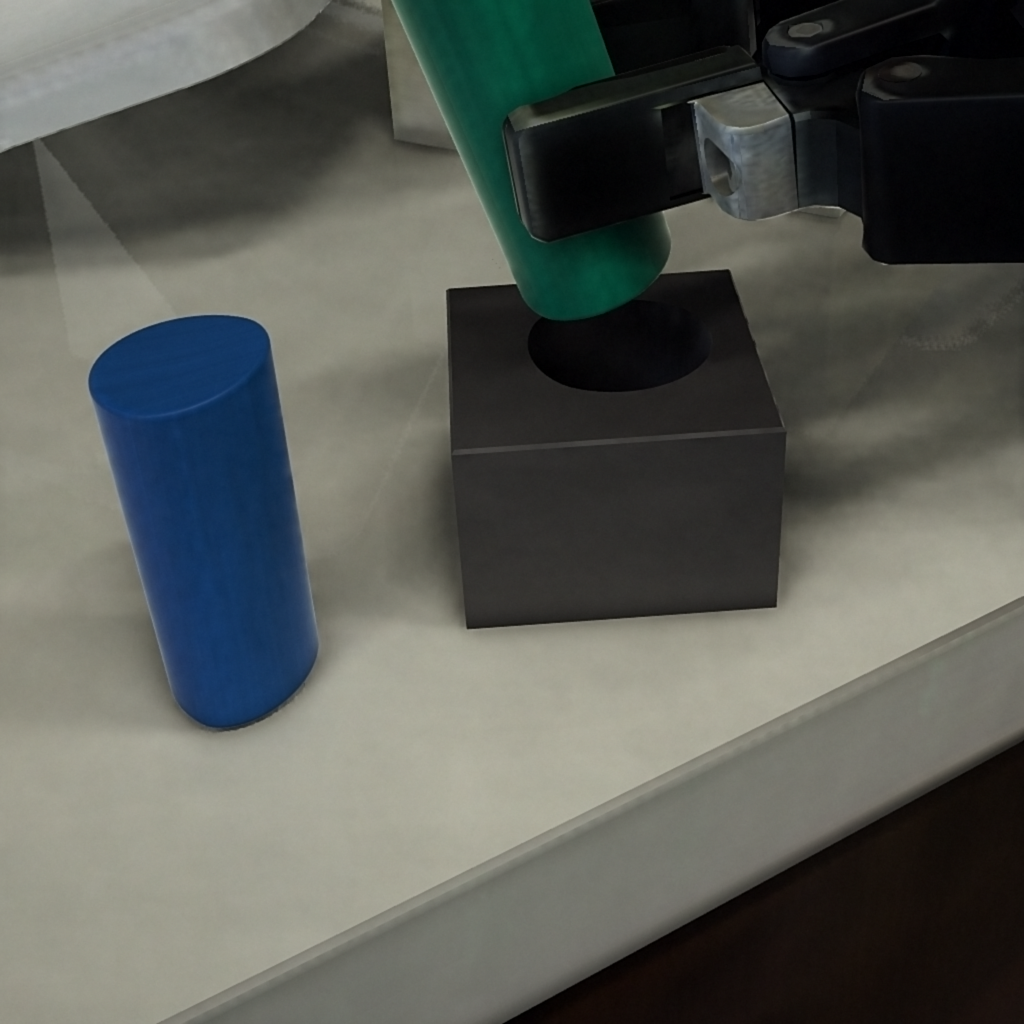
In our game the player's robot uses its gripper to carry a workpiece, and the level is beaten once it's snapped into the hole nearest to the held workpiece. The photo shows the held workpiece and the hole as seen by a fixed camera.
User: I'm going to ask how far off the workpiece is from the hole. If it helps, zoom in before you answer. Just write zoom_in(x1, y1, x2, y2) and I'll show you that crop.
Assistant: zoom_in(250, 10, 880, 640)
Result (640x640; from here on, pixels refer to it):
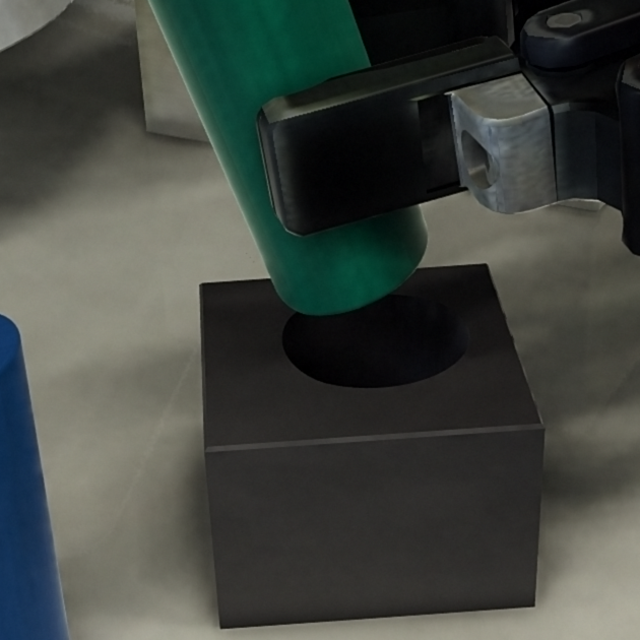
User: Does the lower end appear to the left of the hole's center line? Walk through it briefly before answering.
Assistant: Lower end at (349, 260), hole at (373, 337)
Gap along the axis ≈ 15.8 mm
Pushed straight in, it lands at (351, 342)
Its miss has a component of 22.0 px to the left
Scale that way ≈ 5.8 px/mm
Offset = 22.0 / 5.8 = 3.8 mm
Final answer: Yes
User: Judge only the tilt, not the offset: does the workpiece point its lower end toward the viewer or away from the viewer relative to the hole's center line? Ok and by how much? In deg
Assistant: 11° away
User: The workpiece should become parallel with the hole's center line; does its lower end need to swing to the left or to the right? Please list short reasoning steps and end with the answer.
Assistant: Lower end at (349, 260)
30 mm back along its center line: (290, 112)
If it were straight, that would be at (345, 86)
The difference has a component of 54.6 px to the left
At about 6.45 px/mm, that's 54.6 / 6.45 = 8.5 mm
Its tail end leans asin(8.5 / 30) = 16° that way, so its lower end points to the right
Final answer: Left
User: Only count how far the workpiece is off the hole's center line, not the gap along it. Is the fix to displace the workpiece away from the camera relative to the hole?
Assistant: Yes
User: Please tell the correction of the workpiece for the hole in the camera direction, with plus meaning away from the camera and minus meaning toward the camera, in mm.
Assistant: +1.5 mm
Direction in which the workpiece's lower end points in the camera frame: [0.34, 0.66, 0.68]
